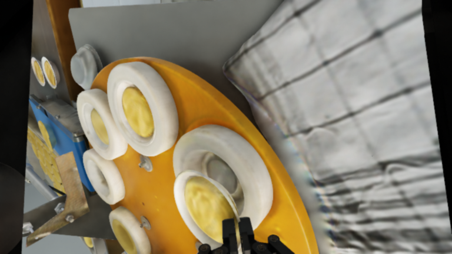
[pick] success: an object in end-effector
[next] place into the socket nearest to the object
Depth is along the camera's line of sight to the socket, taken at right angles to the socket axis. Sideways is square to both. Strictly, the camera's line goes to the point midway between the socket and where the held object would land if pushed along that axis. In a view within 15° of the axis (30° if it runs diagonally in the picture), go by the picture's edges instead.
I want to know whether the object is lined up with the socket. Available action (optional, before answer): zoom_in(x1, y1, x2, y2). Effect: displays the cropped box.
zoom_in(110, 84, 280, 254)
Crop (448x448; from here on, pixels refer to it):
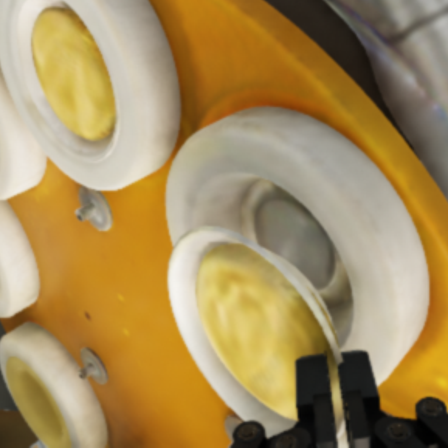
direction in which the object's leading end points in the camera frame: [0.63, -0.31, 0.71]
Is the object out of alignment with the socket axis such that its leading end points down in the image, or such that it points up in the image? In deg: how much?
down, 1°
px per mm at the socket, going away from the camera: 1.7
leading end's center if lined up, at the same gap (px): (248, 282)
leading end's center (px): (279, 313)
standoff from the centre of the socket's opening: 9.1 mm
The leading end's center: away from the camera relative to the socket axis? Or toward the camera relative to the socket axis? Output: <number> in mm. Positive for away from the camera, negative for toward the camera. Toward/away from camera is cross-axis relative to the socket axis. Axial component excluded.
-3.3
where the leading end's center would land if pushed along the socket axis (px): (296, 298)
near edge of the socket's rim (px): (319, 222)
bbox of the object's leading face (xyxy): [225, 244, 340, 381]
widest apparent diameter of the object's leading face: 157 px
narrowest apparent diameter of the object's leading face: 86 px
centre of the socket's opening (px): (267, 268)
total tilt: 1°
